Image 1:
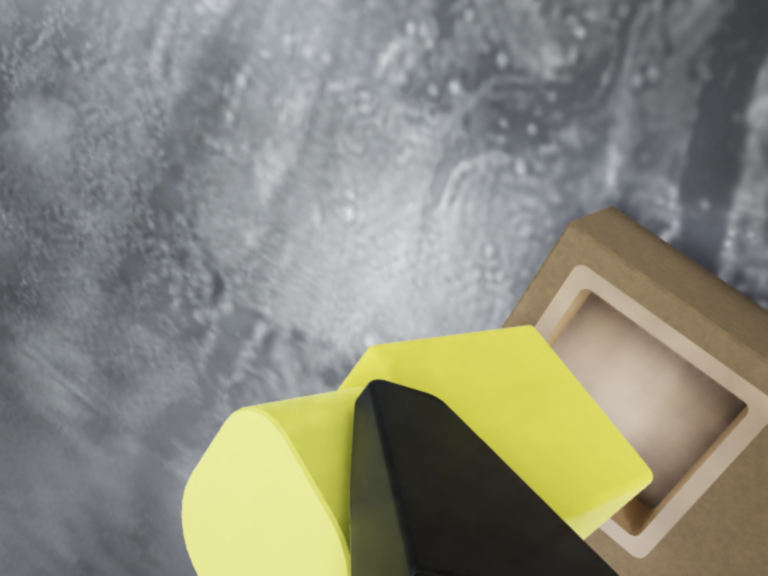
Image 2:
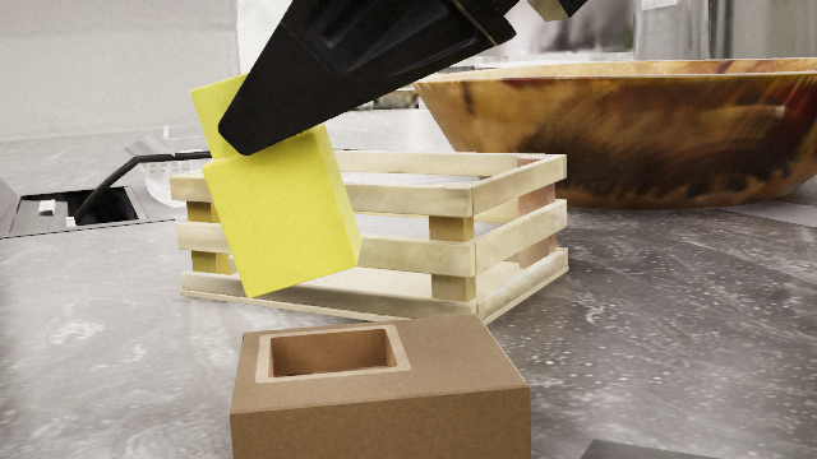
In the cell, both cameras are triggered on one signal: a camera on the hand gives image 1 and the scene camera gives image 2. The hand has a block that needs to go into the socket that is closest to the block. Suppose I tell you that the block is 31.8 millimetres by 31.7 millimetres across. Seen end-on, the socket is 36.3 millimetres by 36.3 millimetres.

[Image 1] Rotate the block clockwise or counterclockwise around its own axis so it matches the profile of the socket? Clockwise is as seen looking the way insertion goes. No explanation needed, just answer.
counterclockwise

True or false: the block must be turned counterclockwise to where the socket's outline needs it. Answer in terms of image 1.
True

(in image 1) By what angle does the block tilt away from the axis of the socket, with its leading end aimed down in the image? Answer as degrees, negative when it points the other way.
8

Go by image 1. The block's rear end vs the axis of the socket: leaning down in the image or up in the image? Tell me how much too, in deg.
8° up

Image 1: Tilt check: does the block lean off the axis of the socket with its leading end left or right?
right

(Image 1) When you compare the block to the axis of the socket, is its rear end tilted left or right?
left

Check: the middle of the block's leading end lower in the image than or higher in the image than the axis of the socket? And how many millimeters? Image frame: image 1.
1.0 mm higher

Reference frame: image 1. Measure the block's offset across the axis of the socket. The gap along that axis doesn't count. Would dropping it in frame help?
Yes

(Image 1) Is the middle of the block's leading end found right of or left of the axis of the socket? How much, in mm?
5.4 mm left

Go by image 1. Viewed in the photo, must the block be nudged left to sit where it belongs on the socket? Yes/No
No
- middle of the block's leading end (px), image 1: (531, 453)
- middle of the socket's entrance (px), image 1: (610, 414)
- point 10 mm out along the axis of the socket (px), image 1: (593, 432)
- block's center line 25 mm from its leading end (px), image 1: (435, 484)
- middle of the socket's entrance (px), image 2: (330, 351)
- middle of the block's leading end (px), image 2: (307, 268)
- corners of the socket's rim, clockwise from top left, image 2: (270, 337), (385, 328), (398, 366), (267, 378)
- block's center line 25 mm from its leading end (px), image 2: (280, 186)
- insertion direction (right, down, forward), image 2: [0.04, 0.98, 0.20]
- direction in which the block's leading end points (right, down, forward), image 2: [0.29, 0.93, 0.21]
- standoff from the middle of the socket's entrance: 26.4 mm
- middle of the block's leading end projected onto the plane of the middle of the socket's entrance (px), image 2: (313, 354)
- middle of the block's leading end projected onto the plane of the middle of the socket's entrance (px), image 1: (583, 403)
